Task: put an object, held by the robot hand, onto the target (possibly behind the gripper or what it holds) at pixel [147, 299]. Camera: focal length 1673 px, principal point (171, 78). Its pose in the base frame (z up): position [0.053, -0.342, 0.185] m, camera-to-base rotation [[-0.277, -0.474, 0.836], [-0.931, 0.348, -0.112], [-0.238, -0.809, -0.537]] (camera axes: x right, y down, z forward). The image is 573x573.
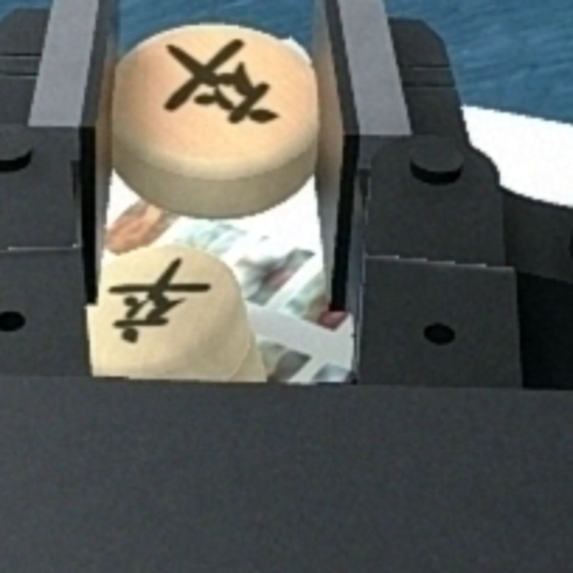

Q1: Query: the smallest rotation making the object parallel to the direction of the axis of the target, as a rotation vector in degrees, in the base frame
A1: [-12, 12, 0]
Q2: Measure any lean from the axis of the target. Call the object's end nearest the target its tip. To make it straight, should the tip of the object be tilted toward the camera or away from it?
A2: The tip should be tilted 10.7° toward the camera.
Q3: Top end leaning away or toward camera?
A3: toward
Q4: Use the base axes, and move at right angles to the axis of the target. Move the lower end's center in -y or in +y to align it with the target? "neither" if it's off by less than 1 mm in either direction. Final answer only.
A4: +y
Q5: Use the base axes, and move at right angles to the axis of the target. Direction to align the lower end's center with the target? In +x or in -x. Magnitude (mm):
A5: +x, 17 mm
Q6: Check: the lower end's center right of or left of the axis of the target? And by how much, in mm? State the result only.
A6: right, 14 mm
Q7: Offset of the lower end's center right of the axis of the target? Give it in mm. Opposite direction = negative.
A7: 14
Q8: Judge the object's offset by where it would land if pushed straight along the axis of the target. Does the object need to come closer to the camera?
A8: No.
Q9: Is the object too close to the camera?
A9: Yes.
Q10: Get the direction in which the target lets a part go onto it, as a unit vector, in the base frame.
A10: [0.00, 0.00, -1.00]
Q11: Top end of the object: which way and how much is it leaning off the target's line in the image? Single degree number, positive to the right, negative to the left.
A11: 12.7°
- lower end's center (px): (213, 149)
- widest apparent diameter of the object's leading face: 213 px
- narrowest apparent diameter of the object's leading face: 148 px
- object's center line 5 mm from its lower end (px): (214, 118)
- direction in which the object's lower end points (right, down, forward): [-0.01, 0.75, 0.66]
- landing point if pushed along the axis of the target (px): (268, 343)
